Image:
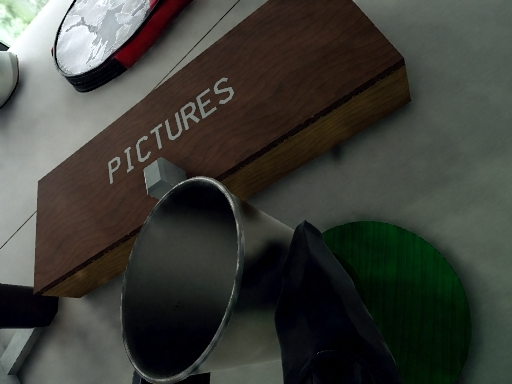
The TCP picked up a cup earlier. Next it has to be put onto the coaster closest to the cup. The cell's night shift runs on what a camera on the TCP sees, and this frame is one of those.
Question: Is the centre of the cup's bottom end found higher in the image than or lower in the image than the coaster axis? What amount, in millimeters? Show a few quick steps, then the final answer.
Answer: Leading end at [320, 300], coaster at [364, 308]
Gap along the axis ≈ 14.1 mm
Pushed straight on, it lands at [329, 301]
Its miss has a component of 7.6 px up in the image
Scale that way ≈ 2.17 px/mm
Offset = 7.6 / 2.17 = 3.5 mm
=> higher, 3.5 mm
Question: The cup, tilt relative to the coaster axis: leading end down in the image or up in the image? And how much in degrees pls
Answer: down, 3 degrees
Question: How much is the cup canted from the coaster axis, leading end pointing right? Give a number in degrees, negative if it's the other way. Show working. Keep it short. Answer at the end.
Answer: Leading end at [320, 300]
50 mm back along its center line: [245, 284]
If it were straight, that would be at [274, 290]
The difference has a component of 31.5 px left
At about 2.49 px/mm, that's 31.5 / 2.49 = 12.7 mm
Its tail end leans asin(12.7 / 50) = 15° that way, so its leading end points right
=> 15
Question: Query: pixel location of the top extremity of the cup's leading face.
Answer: [319, 253]
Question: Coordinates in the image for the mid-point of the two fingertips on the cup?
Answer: [241, 265]
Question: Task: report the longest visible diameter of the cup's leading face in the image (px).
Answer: 100 px
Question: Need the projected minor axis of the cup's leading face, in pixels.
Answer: 82 px
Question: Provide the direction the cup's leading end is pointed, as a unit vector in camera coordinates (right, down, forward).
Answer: [0.68, 0.33, 0.65]
